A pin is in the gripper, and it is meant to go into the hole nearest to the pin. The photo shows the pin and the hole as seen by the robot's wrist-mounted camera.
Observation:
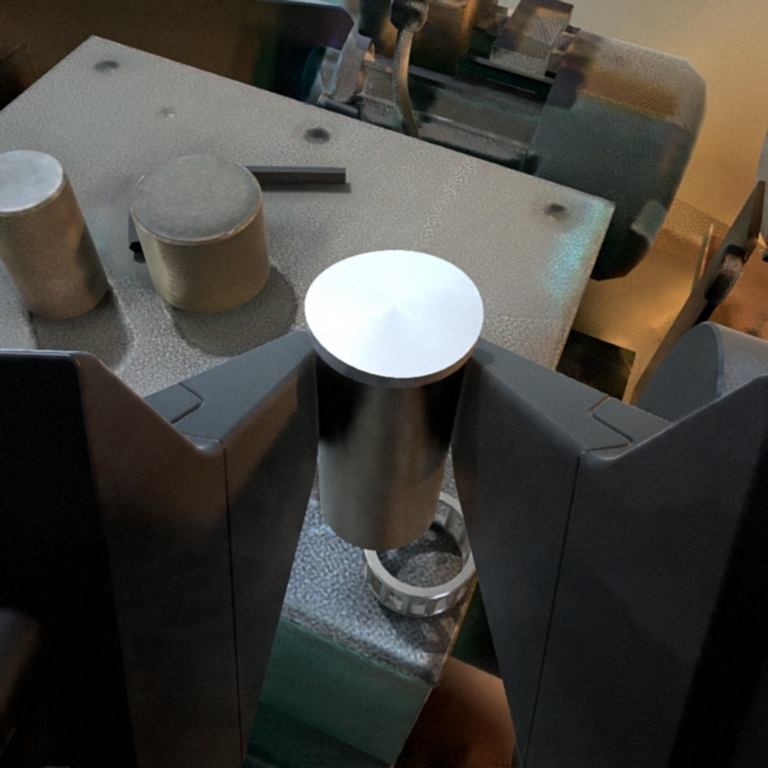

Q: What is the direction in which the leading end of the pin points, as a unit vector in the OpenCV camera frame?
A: [-0.05, 0.63, 0.78]

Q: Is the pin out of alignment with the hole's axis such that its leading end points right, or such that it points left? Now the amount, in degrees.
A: 1° right

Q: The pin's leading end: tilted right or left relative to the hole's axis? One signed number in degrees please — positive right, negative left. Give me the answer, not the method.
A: 1

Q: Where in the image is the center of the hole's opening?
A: (422, 539)

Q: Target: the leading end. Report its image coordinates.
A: (378, 498)

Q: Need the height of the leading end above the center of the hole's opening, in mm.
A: 31.5

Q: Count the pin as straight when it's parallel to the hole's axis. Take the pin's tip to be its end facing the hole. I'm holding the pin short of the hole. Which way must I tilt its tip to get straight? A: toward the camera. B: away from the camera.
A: B

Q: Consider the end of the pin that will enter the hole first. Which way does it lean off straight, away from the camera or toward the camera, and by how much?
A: Toward the camera, 5°

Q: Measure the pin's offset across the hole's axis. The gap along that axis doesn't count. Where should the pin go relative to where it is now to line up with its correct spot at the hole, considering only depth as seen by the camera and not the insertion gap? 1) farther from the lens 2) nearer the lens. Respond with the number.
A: 1

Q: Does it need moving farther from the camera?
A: Yes.
